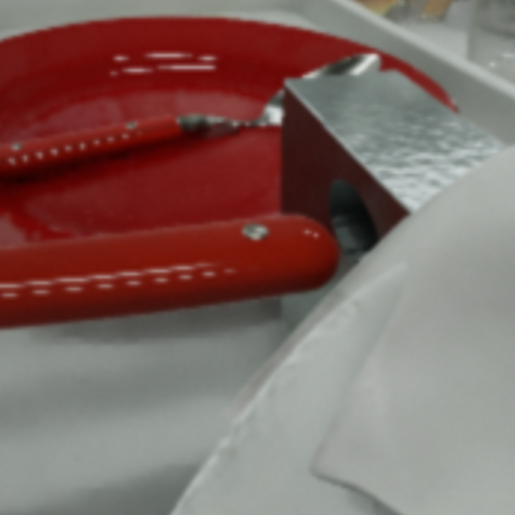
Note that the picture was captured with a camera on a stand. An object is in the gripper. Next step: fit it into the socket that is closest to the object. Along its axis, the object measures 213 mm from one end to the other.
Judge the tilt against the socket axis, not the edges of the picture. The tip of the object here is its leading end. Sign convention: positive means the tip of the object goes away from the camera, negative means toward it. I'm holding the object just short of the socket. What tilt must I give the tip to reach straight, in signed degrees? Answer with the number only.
-2
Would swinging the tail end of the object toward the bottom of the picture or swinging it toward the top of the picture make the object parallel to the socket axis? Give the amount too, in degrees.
4° down
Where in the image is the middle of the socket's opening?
(352, 224)
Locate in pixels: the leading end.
(335, 246)
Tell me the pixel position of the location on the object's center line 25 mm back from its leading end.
(212, 263)
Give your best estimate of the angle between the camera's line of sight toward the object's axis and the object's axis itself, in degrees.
66
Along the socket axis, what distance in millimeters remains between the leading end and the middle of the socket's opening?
5.3 mm
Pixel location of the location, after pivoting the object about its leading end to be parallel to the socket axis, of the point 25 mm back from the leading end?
(213, 272)
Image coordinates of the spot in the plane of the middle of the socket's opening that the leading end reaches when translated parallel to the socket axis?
(359, 241)
